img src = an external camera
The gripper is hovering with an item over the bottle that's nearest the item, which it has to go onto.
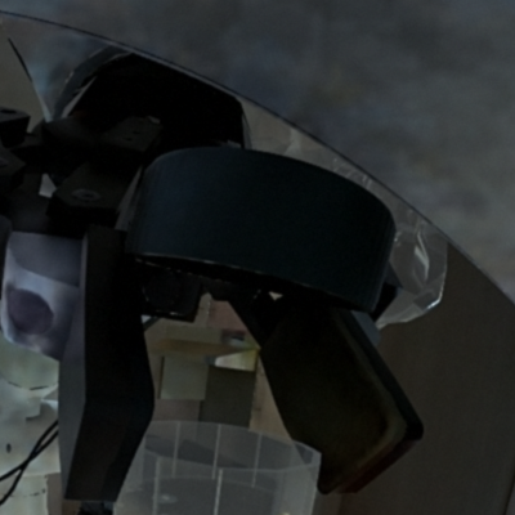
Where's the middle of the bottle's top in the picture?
x=219, y=440
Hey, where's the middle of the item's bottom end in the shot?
x=248, y=281
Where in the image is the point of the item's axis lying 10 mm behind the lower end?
x=263, y=223
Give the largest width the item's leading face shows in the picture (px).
257
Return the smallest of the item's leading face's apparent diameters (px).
15
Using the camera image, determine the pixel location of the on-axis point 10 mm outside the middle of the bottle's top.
x=227, y=382
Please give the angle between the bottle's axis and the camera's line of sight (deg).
78
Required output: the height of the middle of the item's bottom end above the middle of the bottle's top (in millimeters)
26.9
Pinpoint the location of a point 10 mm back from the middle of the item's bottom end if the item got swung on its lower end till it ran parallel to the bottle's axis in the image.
x=257, y=224
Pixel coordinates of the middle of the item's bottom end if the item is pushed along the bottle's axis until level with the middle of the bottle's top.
x=225, y=444
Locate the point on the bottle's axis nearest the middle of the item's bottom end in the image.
x=241, y=282
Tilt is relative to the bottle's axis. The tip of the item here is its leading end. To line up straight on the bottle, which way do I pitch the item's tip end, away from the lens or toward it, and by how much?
Toward the lens, 6°
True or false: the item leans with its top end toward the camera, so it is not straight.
True
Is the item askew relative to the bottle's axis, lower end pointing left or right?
Left
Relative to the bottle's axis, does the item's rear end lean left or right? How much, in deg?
5° right
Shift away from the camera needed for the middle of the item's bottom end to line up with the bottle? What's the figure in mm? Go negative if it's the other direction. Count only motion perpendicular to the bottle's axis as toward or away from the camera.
2.1
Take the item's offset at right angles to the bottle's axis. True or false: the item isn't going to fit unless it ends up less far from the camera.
False
